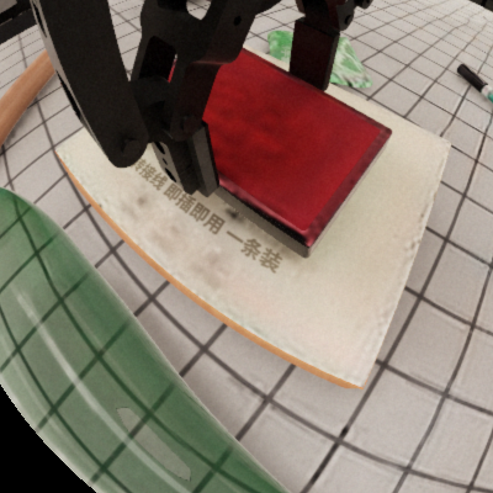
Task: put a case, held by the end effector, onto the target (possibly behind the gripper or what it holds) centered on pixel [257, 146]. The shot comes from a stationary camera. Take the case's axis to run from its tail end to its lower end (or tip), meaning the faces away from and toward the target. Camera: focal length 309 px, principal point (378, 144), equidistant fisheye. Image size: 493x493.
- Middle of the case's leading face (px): (247, 130)
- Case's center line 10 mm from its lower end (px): (246, 116)
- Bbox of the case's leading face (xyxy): [126, 52, 386, 262]
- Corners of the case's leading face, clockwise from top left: (126, 114), (221, 52), (386, 148), (306, 262)
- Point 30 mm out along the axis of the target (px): (258, 103)
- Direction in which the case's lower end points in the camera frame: [-0.27, 0.64, 0.72]
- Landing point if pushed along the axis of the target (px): (248, 156)
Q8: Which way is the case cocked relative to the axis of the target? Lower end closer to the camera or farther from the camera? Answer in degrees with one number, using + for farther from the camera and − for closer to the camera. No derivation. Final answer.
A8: +3.8
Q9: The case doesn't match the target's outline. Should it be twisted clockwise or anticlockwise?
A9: anticlockwise
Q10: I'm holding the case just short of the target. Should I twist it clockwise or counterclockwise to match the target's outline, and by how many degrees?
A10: Counterclockwise, 4.2 degrees.
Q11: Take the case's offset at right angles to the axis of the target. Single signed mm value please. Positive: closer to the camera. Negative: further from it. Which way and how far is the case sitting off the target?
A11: 7.3
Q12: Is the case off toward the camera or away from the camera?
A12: toward the camera
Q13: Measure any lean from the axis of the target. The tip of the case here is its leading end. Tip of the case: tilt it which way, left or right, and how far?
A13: 2.1° to the left
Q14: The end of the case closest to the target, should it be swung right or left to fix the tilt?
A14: It should be swung left.
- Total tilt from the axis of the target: 4.3°
